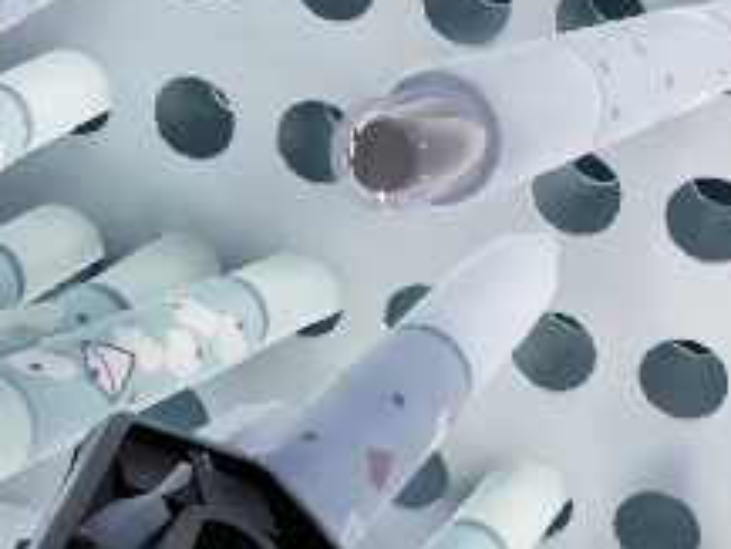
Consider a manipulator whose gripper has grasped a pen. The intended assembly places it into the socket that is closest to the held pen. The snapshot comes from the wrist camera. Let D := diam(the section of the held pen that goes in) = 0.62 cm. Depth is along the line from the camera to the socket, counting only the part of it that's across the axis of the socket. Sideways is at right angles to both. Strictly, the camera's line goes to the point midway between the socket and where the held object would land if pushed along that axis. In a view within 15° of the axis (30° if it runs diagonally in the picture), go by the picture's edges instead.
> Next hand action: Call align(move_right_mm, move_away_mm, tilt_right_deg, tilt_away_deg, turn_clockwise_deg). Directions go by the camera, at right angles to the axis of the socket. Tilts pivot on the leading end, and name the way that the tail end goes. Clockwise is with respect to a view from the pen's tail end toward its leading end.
align(0.3, 0.4, 5, 5, 0)
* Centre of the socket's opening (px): (575, 194)
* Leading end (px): (546, 243)
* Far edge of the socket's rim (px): (555, 232)
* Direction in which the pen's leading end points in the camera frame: [0.31, -0.22, 0.93]
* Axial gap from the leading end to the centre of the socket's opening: 17.9 mm
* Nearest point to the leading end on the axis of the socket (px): (547, 246)
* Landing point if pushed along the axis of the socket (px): (575, 191)
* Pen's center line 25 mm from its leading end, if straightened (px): (499, 328)
